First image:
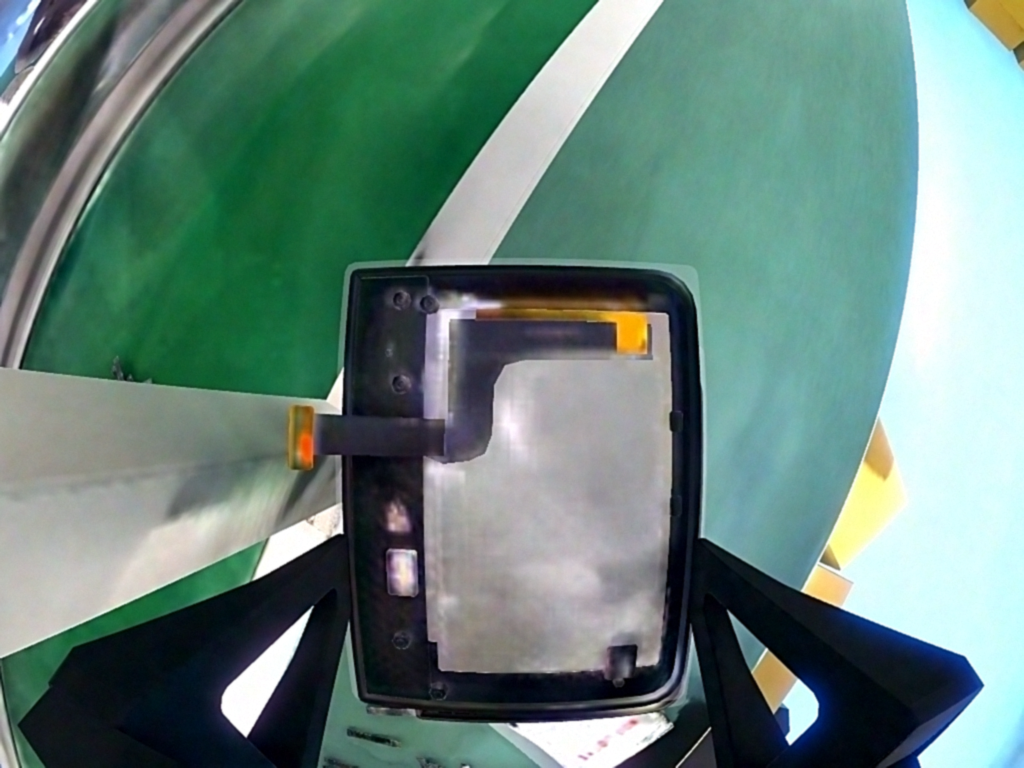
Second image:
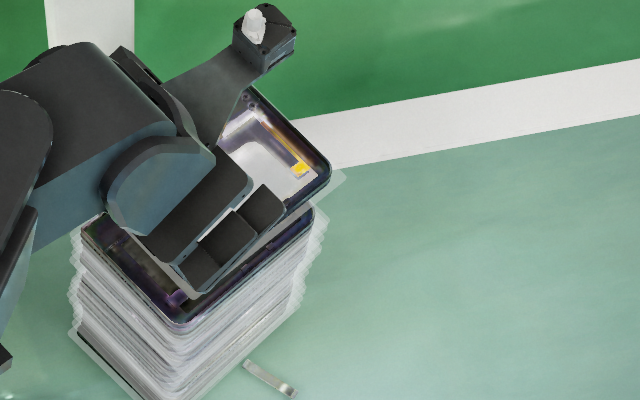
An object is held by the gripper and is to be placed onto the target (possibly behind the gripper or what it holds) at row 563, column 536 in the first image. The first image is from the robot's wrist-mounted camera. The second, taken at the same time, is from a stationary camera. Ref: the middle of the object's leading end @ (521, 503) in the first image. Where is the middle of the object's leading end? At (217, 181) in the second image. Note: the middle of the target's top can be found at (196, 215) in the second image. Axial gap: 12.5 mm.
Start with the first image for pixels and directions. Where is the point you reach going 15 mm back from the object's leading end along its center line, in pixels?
(523, 514)

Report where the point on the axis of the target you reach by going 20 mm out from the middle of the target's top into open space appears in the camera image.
(539, 587)

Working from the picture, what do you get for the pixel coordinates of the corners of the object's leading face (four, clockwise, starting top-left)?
(345, 262), (696, 266), (683, 698), (353, 698)

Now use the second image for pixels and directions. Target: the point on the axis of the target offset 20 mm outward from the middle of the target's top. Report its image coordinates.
(198, 200)

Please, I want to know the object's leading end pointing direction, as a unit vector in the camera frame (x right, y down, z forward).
[-0.15, 0.47, 0.87]

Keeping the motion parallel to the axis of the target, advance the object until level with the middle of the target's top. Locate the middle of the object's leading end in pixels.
(216, 191)

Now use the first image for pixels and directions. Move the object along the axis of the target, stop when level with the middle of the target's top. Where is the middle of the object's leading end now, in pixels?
(521, 495)

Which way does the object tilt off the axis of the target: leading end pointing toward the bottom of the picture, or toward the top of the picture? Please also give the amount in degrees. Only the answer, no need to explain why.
0.7° down

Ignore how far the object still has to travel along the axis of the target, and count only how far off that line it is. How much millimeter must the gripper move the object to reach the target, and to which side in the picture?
4 mm to the right

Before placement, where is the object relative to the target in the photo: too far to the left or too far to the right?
It's too far to the left.

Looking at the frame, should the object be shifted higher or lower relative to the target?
Lower

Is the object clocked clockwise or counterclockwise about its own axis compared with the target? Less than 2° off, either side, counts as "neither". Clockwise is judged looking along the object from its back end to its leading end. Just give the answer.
neither

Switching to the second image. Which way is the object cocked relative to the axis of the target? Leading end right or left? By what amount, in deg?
0.9° left

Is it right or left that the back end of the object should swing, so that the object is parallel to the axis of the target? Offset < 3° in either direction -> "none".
none
